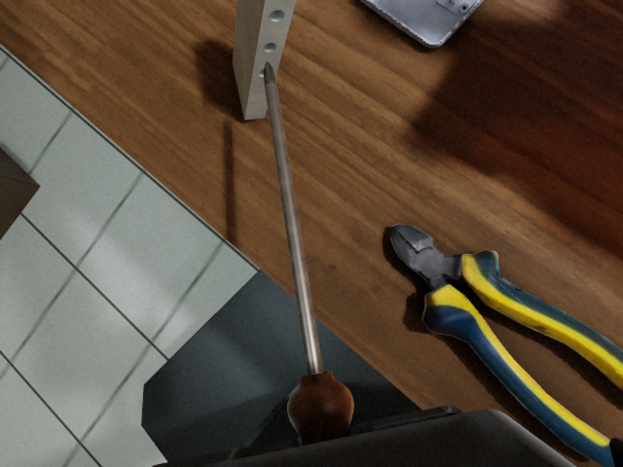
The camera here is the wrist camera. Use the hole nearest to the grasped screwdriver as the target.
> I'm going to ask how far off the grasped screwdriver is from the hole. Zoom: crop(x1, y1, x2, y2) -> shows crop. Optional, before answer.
crop(230, 40, 330, 140)
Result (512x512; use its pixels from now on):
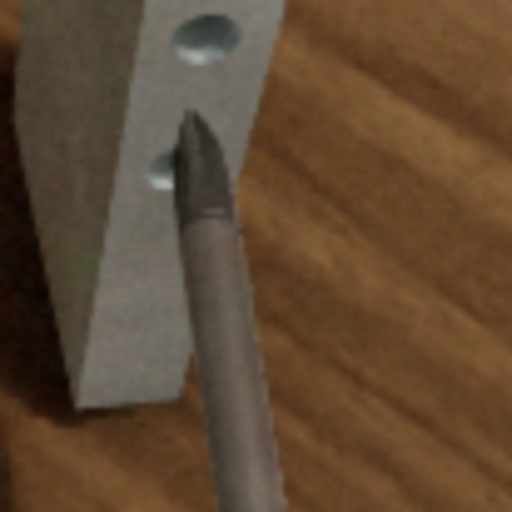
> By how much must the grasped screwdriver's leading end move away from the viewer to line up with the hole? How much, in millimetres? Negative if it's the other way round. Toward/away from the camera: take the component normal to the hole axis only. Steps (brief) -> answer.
Leading end at [189, 112], hole at [205, 38]
Gap along the axis ≈ 6.0 mm
Pushed straight in, it lands at [176, 55]
Its miss has a component of 10.3 px away from the viewer
Scale that way ≈ 6.55 px/mm
Offset = 10.3 / 6.55 = 1.6 mm
Answer: -1.6
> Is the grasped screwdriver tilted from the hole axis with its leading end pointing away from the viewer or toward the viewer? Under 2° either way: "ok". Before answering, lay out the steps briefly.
If it were straight, the grasped screwdriver would be seen about 57° from end-on
It's seen about 47° from end-on
Its rear end leans 57 - 47 = 10° toward the viewer, so its leading end points away from the viewer
Answer: Away
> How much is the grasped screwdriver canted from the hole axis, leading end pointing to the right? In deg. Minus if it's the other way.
3
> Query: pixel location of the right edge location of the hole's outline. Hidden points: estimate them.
[241, 30]
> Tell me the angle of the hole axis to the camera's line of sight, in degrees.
56
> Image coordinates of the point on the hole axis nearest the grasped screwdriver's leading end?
[218, 95]
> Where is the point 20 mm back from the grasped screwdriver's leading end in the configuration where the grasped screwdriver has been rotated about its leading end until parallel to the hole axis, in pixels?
[233, 305]
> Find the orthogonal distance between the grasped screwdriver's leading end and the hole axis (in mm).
3.4
